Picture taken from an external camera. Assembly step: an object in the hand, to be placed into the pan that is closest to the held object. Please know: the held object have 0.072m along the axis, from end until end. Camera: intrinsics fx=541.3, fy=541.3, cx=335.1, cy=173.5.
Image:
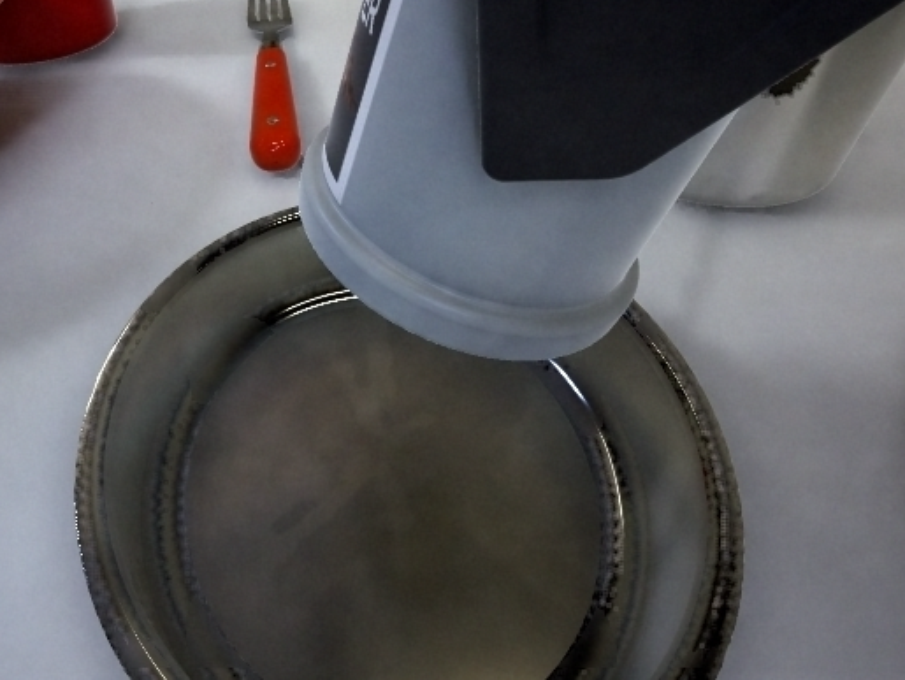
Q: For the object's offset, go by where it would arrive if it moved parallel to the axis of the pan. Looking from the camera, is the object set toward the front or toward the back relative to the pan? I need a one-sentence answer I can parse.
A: It is set toward the back.

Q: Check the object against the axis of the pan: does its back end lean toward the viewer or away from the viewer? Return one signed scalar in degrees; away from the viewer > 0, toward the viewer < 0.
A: 0

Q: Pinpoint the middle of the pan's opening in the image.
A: [392, 374]

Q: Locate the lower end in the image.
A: [455, 224]

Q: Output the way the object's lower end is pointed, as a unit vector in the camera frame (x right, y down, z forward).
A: [-0.19, 0.78, 0.60]

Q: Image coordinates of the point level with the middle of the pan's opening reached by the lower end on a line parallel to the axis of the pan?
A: [439, 345]

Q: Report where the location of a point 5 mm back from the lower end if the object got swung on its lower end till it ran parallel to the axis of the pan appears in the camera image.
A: [459, 197]
